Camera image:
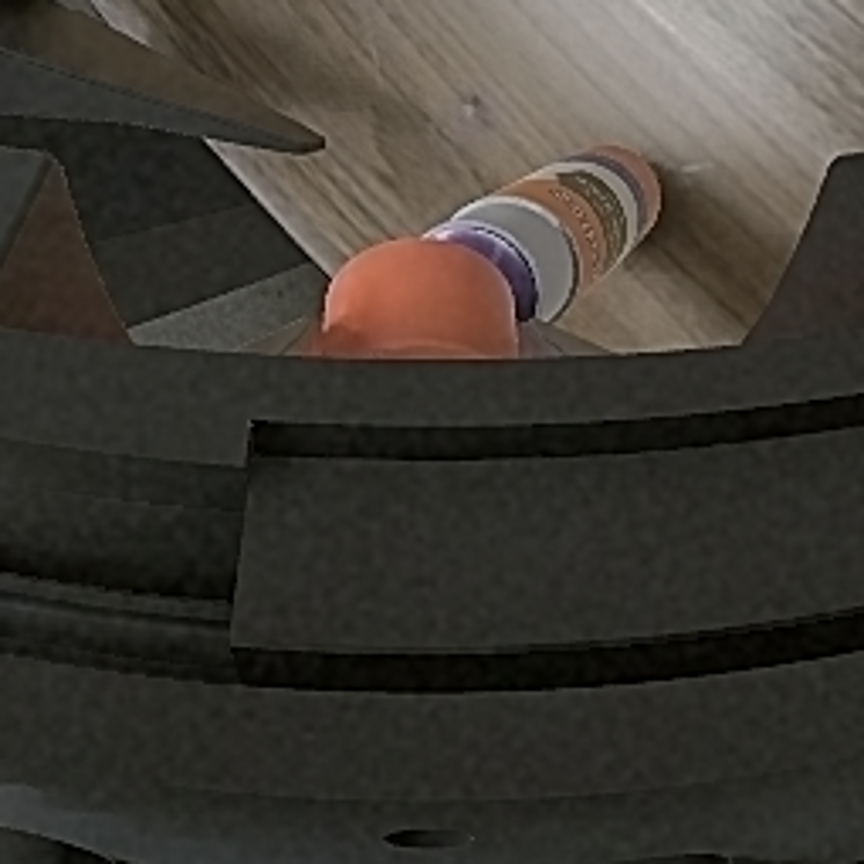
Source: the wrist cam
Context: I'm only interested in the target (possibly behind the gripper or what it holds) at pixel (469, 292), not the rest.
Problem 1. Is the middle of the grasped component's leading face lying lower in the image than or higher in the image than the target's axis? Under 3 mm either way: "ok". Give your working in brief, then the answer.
Leading end at (419, 310), target at (469, 292)
Gap along the axis ≈ 21.5 mm
Pushed straight on, it lands at (469, 279)
Its miss has a component of 12.4 px toward the top of the picture
Scale that way ≈ 5.74 px/mm
Offset = 12.4 / 5.74 = 2.2 mm
Answer: ok
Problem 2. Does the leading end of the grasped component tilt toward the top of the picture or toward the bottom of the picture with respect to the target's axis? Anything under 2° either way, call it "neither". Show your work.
Leading end at (419, 310)
10 mm back along its center line: (420, 352)
If it were straight, that would be at (392, 327)
The difference has a component of 24.7 px toward the bottom of the picture
At about 6.6 px/mm, that's 24.7 / 6.6 = 3.7 mm
Its rear end leans asin(3.7 / 10) = 22° that way, so its leading end points toward the top of the picture
Answer: Up
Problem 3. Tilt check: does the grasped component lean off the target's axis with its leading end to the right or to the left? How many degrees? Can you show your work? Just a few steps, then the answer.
Leading end at (419, 310)
10 mm back along its center line: (420, 352)
If it were straight, that would be at (392, 327)
The difference has a component of 23.8 px to the right
At about 6.85 px/mm, that's 23.8 / 6.85 = 3.5 mm
Its rear end leans asin(3.5 / 10) = 20° that way, so its leading end points to the left
Answer: Left, 20°
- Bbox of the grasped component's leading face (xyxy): [325, 236, 513, 378]
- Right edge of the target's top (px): (544, 297)
